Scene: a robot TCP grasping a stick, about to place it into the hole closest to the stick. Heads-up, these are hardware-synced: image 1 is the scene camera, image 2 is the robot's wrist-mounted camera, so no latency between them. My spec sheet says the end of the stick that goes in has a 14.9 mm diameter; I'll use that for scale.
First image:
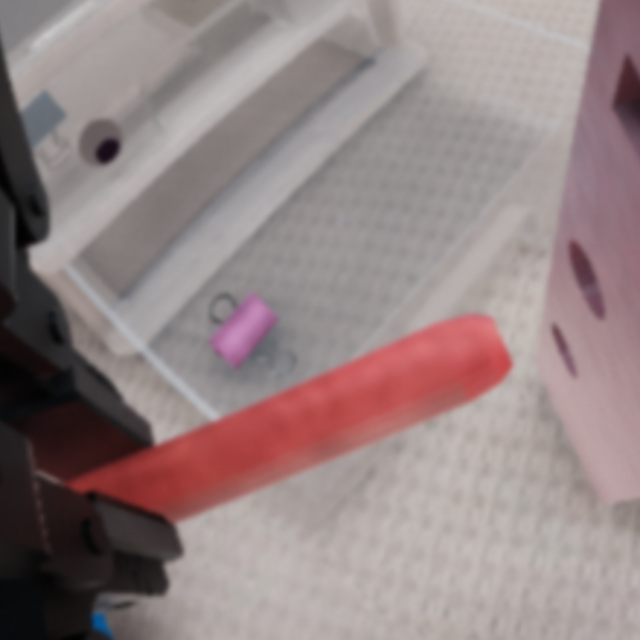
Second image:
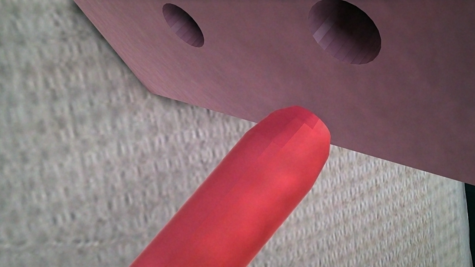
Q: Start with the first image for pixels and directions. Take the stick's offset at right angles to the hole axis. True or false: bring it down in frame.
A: False
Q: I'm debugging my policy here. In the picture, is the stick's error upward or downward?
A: Downward
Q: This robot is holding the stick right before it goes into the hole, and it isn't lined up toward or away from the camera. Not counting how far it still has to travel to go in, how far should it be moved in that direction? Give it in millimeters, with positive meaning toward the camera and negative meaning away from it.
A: -3 mm
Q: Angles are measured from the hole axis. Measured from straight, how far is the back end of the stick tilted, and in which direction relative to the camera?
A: 5°, away from the camera
